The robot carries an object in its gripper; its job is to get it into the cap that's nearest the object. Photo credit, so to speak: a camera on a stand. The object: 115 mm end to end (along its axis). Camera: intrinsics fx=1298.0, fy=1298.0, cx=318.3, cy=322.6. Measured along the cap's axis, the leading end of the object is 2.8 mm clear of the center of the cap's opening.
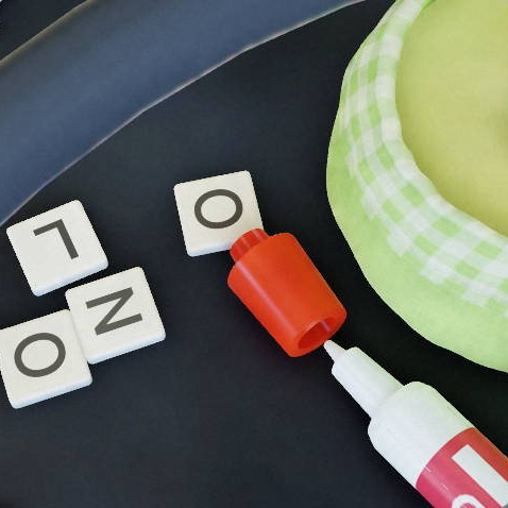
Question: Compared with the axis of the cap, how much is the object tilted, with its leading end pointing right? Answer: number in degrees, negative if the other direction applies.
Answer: -7
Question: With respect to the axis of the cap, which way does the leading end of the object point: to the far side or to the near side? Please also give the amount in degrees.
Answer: far side, 4°
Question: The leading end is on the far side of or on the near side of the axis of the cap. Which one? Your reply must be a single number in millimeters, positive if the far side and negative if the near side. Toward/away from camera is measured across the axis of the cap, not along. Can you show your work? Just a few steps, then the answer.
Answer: Leading end at (326, 342), cap at (317, 333)
Gap along the axis ≈ 2.8 mm
Pushed straight in, it lands at (319, 333)
Its miss has a component of 1.1 px to the far side
Scale that way ≈ 1.52 px/mm
Offset = 1.1 / 1.52 = 0.7 mm
Answer: 0.7
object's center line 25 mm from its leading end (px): (403, 417)
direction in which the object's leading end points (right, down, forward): [-0.66, -0.63, 0.41]
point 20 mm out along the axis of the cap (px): (371, 401)
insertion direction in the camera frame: [-0.58, -0.74, 0.34]
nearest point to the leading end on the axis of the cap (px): (324, 342)
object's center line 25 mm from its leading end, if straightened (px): (394, 429)
